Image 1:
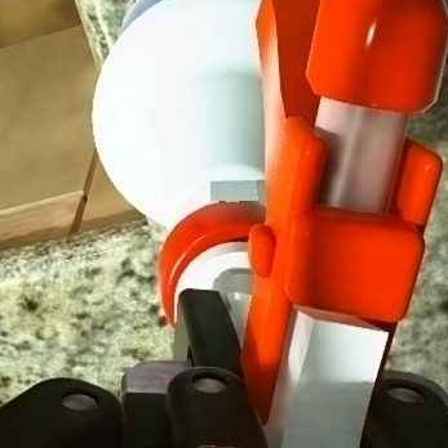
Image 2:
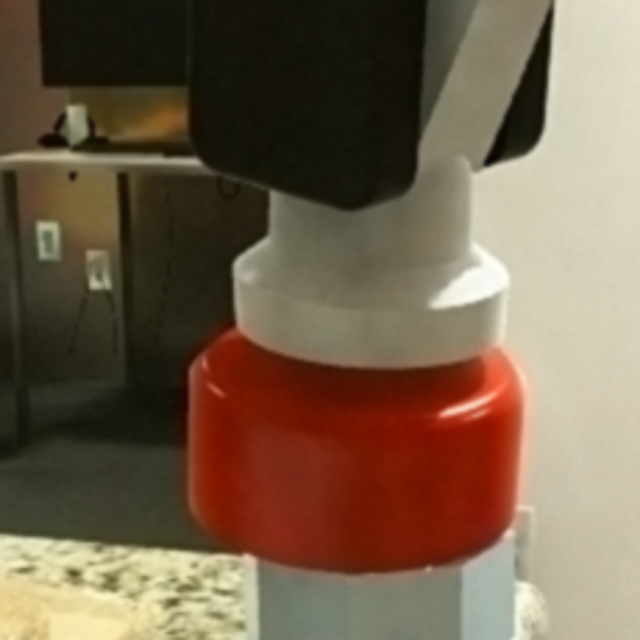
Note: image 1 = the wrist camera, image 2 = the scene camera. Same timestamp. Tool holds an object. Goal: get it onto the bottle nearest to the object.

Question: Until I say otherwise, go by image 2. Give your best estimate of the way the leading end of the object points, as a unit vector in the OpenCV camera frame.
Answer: [-0.05, 0.93, 0.36]
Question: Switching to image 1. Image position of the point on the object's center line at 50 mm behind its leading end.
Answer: [264, 377]
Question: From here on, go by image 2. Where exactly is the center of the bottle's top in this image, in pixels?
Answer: [377, 527]
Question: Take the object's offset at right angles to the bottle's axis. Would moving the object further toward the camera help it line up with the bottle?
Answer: Yes
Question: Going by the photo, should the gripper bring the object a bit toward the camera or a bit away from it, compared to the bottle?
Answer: A bit toward the camera, 3 mm.
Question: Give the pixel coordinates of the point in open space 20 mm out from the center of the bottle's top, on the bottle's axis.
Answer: [374, 331]
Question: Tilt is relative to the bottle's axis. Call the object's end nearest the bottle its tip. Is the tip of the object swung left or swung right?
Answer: It's swung left.
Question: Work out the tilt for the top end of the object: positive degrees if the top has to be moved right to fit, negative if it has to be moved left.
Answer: -3°
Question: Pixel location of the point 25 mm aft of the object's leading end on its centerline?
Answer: [362, 259]
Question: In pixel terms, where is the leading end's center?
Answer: [353, 495]
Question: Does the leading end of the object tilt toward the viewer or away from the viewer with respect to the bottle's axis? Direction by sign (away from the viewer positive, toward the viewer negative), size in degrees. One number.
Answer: 8
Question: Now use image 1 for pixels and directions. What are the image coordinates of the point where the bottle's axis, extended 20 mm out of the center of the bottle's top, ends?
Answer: [236, 295]
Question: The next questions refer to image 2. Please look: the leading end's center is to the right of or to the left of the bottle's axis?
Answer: Left
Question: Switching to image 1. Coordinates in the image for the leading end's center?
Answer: [229, 268]
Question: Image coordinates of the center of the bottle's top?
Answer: [233, 250]
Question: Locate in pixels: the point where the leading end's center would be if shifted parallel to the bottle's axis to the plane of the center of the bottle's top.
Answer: [229, 262]
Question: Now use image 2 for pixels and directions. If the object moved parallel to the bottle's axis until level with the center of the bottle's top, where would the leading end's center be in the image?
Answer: [354, 520]
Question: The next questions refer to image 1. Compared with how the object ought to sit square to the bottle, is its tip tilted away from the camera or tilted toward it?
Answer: Away from the camera
